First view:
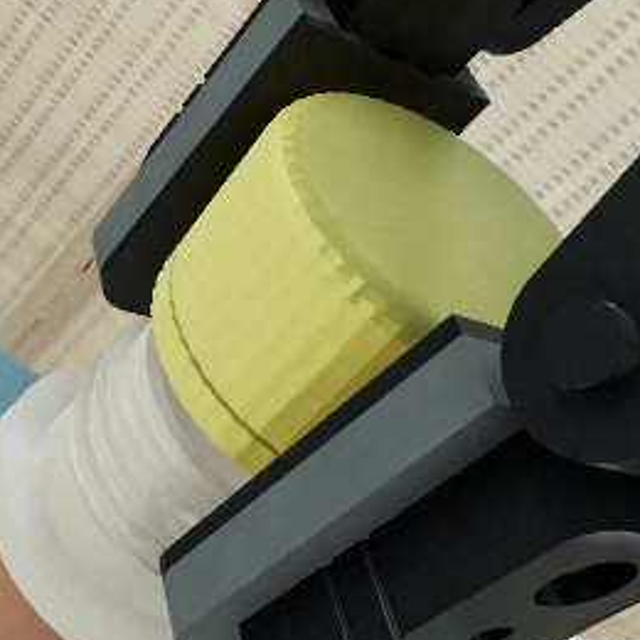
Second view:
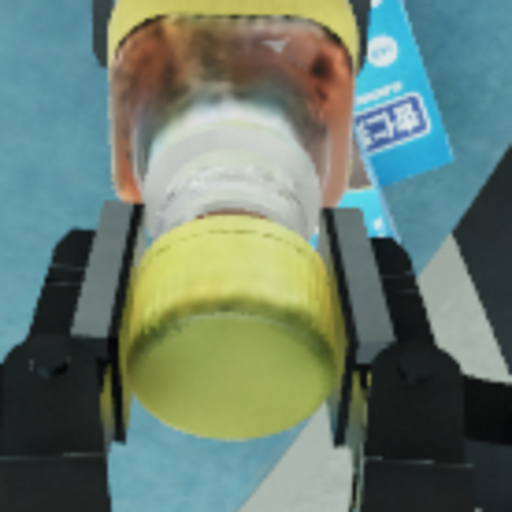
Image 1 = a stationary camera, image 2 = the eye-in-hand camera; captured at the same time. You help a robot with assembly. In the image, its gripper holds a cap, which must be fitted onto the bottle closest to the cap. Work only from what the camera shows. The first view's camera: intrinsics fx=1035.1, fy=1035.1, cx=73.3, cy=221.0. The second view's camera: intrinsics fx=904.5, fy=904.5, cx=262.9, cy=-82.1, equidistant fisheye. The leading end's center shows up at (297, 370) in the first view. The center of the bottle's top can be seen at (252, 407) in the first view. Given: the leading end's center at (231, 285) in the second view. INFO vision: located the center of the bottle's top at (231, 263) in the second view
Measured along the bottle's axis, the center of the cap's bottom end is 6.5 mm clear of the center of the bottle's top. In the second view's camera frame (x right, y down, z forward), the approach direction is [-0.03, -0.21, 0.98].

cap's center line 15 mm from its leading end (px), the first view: (396, 265)
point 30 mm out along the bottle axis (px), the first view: (493, 205)
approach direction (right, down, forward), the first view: [-0.54, 0.63, 0.56]
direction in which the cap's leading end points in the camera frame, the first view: [-0.41, 0.66, 0.62]
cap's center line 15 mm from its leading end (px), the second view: (231, 352)
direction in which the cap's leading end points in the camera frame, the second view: [-0.03, -0.35, 0.94]
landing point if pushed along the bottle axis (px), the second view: (231, 263)
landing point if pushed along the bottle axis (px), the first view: (252, 407)

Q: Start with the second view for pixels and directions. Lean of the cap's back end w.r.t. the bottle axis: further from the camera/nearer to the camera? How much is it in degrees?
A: 8° further

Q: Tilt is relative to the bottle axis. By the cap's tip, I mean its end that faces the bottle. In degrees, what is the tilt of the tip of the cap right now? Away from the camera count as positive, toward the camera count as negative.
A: -8°
